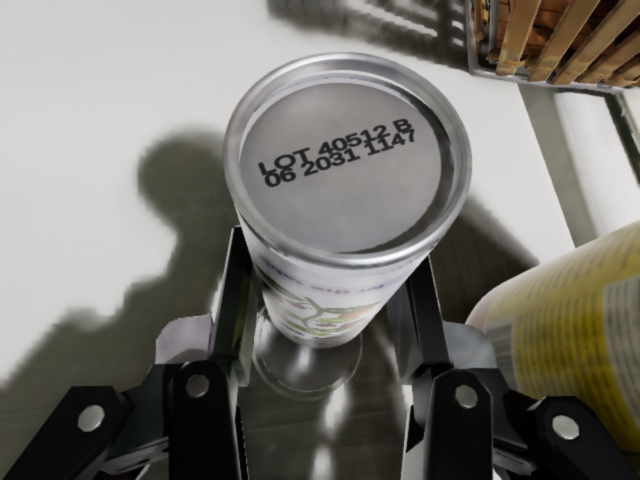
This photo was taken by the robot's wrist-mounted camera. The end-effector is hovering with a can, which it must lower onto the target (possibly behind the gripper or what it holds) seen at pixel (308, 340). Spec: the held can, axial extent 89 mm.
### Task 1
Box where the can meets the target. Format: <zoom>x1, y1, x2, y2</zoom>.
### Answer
<zoom>150, 110, 480, 440</zoom>
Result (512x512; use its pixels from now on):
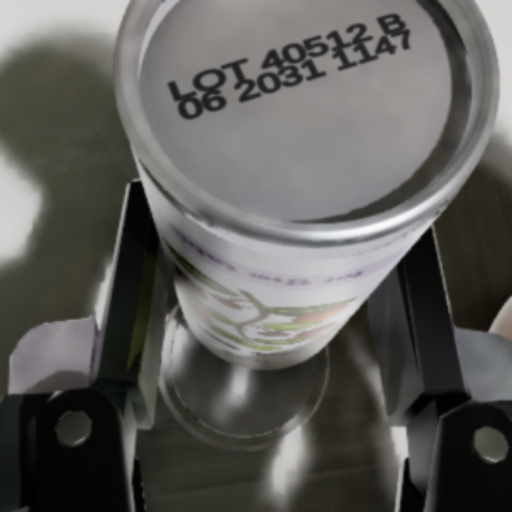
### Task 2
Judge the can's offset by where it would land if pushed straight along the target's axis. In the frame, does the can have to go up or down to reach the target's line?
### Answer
It has to go down in the frame.
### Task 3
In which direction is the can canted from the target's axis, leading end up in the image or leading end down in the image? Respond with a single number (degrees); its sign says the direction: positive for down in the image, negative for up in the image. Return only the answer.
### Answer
+1
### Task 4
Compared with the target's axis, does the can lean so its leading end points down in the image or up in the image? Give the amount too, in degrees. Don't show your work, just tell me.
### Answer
1 degree down
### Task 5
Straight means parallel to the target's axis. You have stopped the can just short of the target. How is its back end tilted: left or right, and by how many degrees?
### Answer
Left, 6°
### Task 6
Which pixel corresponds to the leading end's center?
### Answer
(264, 281)
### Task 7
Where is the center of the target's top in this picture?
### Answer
(245, 357)
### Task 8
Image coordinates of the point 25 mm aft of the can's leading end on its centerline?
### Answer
(271, 249)
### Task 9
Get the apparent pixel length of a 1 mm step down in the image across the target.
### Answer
4.5
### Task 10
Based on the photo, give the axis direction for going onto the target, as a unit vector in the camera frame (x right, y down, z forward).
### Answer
[-0.16, 0.35, 0.92]
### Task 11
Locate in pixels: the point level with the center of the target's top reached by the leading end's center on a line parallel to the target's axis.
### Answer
(262, 284)
